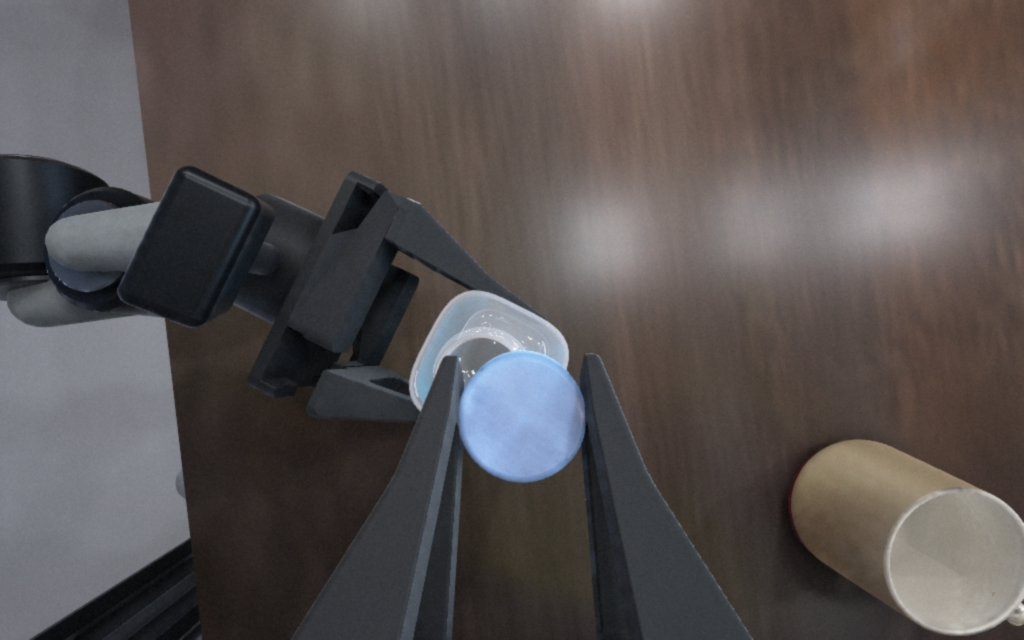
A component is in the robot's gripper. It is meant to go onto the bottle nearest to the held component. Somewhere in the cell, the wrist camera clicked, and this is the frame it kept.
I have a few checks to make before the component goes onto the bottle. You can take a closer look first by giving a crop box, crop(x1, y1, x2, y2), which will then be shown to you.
crop(340, 220, 690, 570)
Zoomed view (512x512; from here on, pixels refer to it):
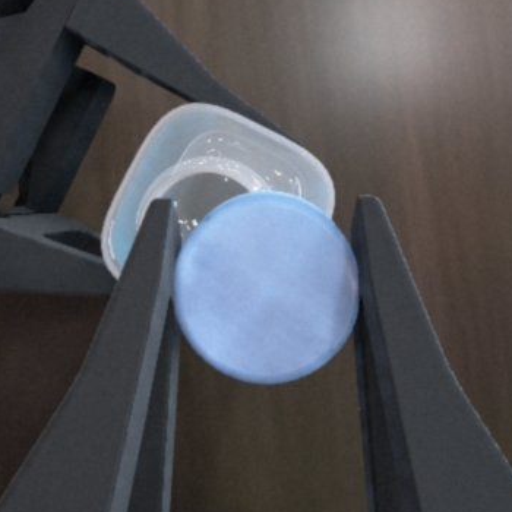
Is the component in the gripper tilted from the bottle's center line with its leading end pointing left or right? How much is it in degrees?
Right, 1 degree
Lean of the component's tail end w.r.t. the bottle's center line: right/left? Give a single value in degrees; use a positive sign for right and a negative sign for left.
-1
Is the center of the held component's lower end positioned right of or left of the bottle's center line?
Right
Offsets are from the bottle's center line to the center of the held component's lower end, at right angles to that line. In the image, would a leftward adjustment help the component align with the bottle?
Yes
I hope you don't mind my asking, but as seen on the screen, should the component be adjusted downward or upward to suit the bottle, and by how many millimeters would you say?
Upward, 6 mm
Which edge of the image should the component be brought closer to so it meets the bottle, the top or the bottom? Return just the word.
top
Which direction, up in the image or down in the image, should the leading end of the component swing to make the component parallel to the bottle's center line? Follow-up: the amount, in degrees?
0 degrees
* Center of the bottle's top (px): x=203, y=236
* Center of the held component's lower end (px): x=266, y=275
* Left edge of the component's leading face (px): x=181, y=275
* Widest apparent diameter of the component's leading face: 171 px
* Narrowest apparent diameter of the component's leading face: 169 px
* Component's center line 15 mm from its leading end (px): x=266, y=290
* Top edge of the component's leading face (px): x=266, y=190
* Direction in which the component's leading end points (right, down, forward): [0.03, 0.02, 1.00]
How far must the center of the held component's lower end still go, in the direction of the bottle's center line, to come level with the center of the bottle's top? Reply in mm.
Hard to tell from nearly end-on: about 9 to 25 mm. A look from the side would help.
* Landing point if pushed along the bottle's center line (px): x=266, y=266
